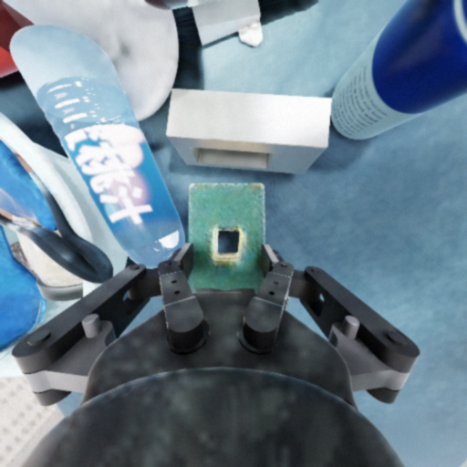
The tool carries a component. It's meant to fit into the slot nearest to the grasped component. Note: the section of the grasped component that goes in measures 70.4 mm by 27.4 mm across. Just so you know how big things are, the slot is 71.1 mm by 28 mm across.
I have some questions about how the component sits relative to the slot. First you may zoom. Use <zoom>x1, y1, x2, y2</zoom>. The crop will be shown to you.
<zoom>110, 140, 320, 350</zoom>
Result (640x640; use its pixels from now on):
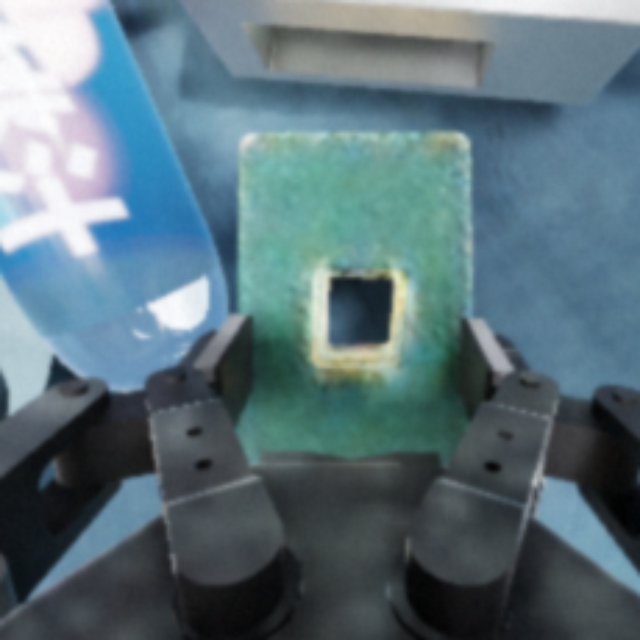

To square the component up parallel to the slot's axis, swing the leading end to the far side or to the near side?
Far side

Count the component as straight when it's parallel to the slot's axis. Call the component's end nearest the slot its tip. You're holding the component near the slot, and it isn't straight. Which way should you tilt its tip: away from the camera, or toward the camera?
away

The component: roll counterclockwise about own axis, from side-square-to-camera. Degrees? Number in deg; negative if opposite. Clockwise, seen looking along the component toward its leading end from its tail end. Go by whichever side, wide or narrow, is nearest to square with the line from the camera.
1

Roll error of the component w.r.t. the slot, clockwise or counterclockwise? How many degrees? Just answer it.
3° clockwise

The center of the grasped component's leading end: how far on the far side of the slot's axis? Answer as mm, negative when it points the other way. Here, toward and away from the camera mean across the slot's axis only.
10.3

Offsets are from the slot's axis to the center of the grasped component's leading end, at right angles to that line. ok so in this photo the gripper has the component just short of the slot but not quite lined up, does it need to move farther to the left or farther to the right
farther to the right

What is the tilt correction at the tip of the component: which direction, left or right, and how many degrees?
Right, 6°

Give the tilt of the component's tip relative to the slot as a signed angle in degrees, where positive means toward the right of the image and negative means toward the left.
-6°

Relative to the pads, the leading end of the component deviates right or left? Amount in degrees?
1° left

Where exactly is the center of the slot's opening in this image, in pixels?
(370, 58)

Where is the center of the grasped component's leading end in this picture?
(357, 141)

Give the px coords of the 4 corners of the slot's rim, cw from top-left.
(241, 22), (496, 42), (479, 88), (267, 71)

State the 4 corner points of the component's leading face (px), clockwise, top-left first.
(243, 129), (467, 129), (451, 151), (263, 150)

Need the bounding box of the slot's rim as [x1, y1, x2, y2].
[241, 22, 496, 88]

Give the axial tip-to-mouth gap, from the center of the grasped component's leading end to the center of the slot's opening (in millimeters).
22.5

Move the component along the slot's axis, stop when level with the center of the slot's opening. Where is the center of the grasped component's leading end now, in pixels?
(364, 73)
